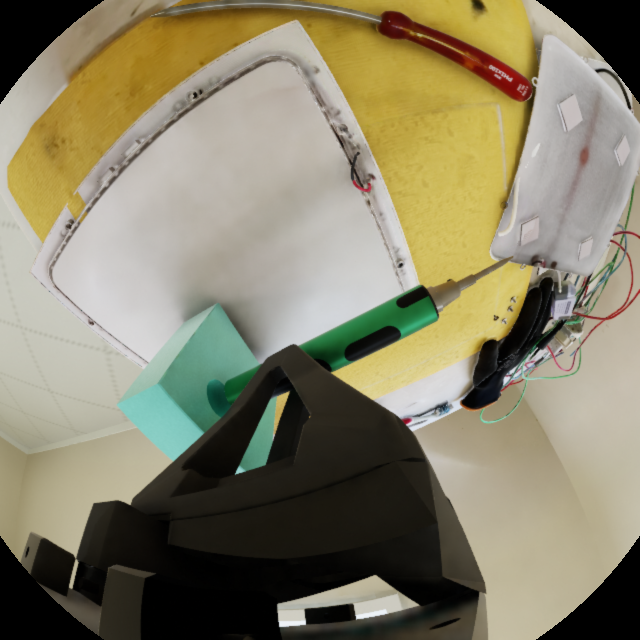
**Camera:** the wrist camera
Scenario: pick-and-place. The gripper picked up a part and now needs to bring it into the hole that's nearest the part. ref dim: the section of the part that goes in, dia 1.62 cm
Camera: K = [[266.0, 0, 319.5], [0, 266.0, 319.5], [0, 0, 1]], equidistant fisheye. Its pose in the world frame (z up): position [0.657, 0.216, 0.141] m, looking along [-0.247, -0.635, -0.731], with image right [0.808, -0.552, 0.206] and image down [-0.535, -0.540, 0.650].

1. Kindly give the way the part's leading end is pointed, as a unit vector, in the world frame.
[-0.99, 0.10, -0.05]
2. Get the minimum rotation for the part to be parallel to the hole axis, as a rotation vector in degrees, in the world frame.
[1, 3, -5]
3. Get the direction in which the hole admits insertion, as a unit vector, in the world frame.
[-0.98, 0.19, 0.00]
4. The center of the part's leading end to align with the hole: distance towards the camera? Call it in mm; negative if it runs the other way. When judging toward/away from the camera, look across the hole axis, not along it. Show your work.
Leading end at [234, 395], hole at [220, 398]
Gap along the axis ≈ 4.7 mm
Pushed straight in, it lands at [227, 398]
Its miss has a component of 6.6 px farther from the camera
Scale that way ≈ 1.11 px/mm
Offset = 6.6 / 1.11 = 5.9 mm
Answer: 5.9
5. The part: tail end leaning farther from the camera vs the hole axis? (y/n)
No
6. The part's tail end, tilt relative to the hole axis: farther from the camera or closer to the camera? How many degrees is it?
Closer, 6°
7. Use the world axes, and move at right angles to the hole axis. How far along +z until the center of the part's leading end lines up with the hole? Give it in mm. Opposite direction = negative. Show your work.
Move down in the image ≈ -1.0 mm, along [-0.12, -0.63, 0.77]
Move farther from the camera ≈ -5.9 mm, along [-0.15, -0.75, -0.64]
z: -1.0 × 0.77 + -5.9 × -0.64 = 3.0 mm
Answer: 3.0
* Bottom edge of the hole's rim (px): [228, 417]
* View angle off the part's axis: 54°
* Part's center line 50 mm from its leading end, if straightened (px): [330, 354]
